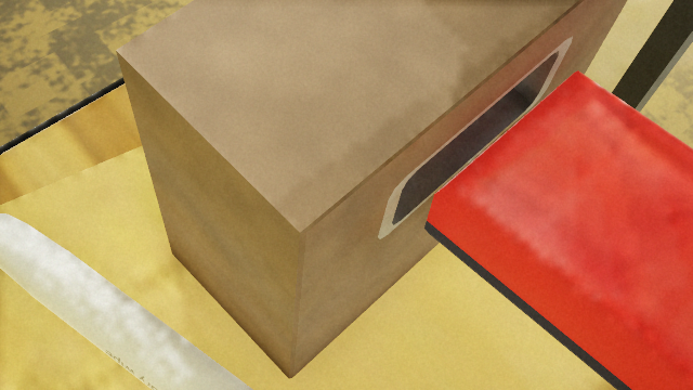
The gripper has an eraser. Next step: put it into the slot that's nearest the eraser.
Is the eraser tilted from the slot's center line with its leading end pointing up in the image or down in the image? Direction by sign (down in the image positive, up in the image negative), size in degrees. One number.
3.6

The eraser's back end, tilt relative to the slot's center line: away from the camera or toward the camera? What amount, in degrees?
2.7° toward

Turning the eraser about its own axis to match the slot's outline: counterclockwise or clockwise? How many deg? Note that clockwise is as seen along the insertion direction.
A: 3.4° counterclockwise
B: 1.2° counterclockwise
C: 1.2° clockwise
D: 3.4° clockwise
A

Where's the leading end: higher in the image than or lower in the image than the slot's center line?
Higher

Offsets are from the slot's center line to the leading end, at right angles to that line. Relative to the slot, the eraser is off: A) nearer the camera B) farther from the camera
B

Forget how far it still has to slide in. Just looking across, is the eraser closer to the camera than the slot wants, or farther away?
farther away

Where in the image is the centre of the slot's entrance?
(476, 137)

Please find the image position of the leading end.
(499, 147)

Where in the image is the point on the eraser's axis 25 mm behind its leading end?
(578, 206)

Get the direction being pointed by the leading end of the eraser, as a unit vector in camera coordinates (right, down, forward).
[-0.72, -0.61, 0.33]

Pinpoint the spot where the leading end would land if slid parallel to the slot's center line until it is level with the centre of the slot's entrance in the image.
(483, 133)
